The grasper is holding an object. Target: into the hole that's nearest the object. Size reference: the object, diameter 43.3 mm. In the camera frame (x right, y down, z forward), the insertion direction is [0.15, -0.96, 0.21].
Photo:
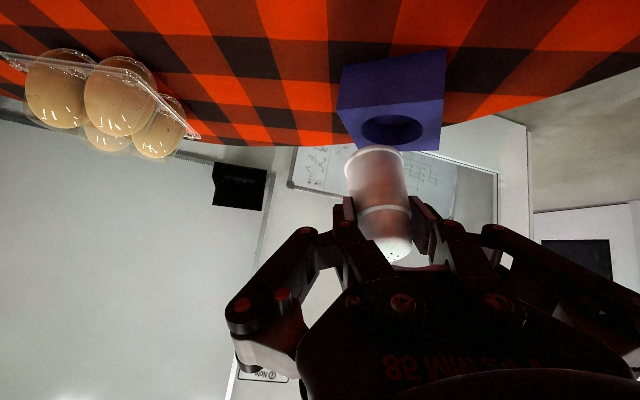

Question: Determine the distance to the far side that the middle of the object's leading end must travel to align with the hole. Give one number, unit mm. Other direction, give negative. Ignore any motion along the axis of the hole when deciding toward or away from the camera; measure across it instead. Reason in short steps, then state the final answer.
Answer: Leading end at [373, 165], hole at [390, 131]
Gap along the axis ≈ 26.8 mm
Pushed straight in, it lands at [376, 133]
Its miss has a component of 2.4 px to the far side
Scale that way ≈ 0.66 px/mm
Offset = 2.4 / 0.66 = 3.6 mm
Answer: -3.6

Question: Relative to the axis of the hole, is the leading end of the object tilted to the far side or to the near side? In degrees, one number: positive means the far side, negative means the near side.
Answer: 21

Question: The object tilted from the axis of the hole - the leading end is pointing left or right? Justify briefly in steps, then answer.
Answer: Leading end at [373, 165]
50 mm back along its center line: [382, 223]
If it were straight, that would be at [365, 231]
The difference has a component of 16.3 px right
At about 1.53 px/mm, that's 16.3 / 1.53 = 10.7 mm
Its back end leans asin(10.7 / 50) = 12° that way, so its leading end points left
Answer: left

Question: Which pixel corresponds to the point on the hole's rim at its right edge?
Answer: [422, 133]

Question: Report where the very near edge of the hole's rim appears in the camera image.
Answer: [393, 114]

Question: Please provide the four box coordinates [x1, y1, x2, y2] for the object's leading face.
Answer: [344, 144, 402, 183]

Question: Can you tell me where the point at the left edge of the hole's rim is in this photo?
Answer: [360, 130]

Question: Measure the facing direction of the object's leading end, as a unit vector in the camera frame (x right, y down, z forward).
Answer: [0.00, -0.82, 0.58]
